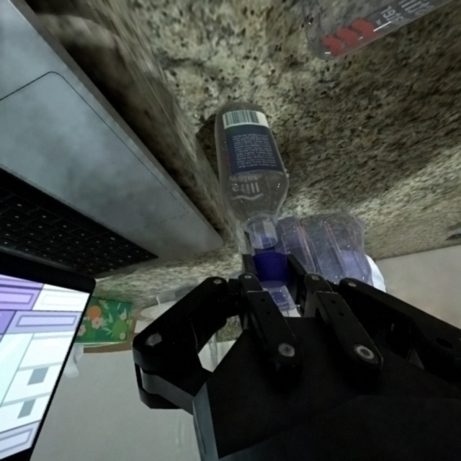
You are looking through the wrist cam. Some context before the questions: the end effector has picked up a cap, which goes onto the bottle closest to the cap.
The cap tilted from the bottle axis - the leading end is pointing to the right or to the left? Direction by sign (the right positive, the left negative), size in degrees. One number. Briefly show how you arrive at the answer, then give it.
Leading end at (268, 259)
20 mm back along its center line: (270, 283)
If it were straight, that would be at (273, 283)
The difference has a component of 3.0 px to the left
At about 1.33 px/mm, that's 3.0 / 1.33 = 2.3 mm
Its rear end leans asin(2.3 / 20) = 7° that way, so its leading end points to the right
Answer: 7
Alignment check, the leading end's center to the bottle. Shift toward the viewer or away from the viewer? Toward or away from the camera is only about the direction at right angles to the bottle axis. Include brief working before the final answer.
Leading end at (268, 259), bottle at (264, 243)
Gap along the axis ≈ 17.0 mm
Pushed straight on, it lands at (263, 240)
Its miss has a component of 2.4 px toward the viewer
Scale that way ≈ 0.5 px/mm
Offset = 2.4 / 0.5 = 4.8 mm
Answer: Away
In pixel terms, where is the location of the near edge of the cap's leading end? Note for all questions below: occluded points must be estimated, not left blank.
(266, 252)
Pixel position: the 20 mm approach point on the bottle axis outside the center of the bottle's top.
(269, 264)
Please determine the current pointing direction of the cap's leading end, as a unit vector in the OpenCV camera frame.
[0.00, -0.86, 0.50]
